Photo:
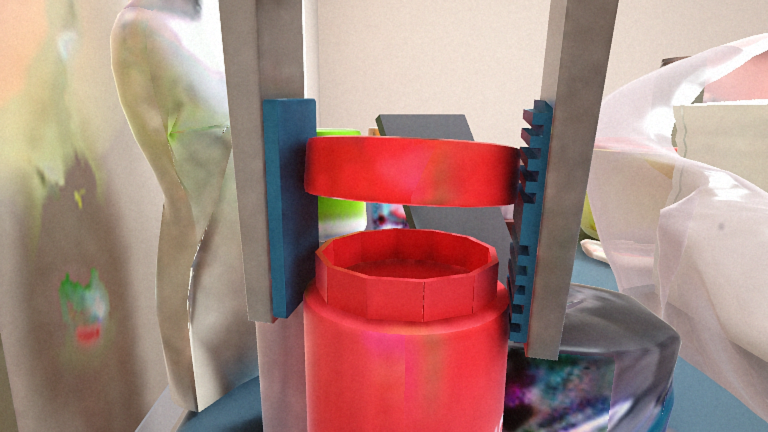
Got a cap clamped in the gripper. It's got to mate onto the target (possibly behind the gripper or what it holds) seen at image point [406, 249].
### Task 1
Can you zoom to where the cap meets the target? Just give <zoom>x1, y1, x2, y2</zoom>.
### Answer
<zoom>230, 70, 590, 430</zoom>
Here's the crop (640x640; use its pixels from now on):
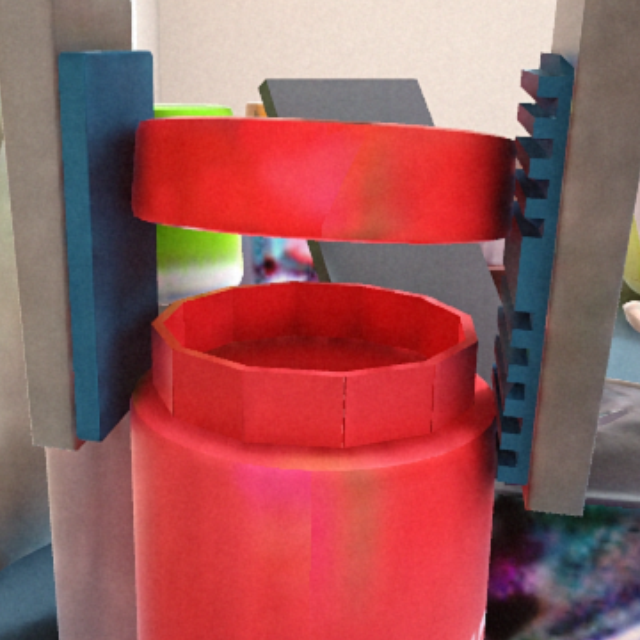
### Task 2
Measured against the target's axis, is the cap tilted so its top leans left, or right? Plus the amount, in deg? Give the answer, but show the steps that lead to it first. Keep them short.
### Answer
Leading end at (319, 225)
10 mm back along its center line: (323, 146)
If it were straight, that would be at (320, 146)
The difference has a component of 3.1 px right
At about 7.97 px/mm, that's 3.1 / 7.97 = 0.4 mm
Its top leans asin(0.4 / 10) = 2° that way, so its leading end points left
So: 2 degrees right
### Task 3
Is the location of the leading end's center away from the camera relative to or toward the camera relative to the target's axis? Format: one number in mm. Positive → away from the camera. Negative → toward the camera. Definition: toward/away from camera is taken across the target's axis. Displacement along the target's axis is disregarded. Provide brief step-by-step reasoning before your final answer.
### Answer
Leading end at (319, 225), target at (314, 319)
Gap along the axis ≈ 12.0 mm
Pushed straight on, it lands at (317, 316)
Its miss has a component of 3.6 px away from the camera
Scale that way ≈ 2.19 px/mm
Offset = 3.6 / 2.19 = 1.6 mm
So: 1.6
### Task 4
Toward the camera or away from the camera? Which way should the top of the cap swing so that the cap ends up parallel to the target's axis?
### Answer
Toward
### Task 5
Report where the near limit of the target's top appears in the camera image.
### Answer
(312, 376)
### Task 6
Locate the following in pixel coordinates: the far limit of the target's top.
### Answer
(315, 281)
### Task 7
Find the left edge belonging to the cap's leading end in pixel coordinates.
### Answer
(135, 215)
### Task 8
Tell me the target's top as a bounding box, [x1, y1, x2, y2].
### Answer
[152, 281, 476, 376]
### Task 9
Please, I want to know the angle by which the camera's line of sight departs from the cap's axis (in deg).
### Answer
86
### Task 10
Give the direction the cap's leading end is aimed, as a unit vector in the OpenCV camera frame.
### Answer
[-0.05, 0.99, 0.11]
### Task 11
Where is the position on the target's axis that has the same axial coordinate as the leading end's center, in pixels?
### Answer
(315, 227)
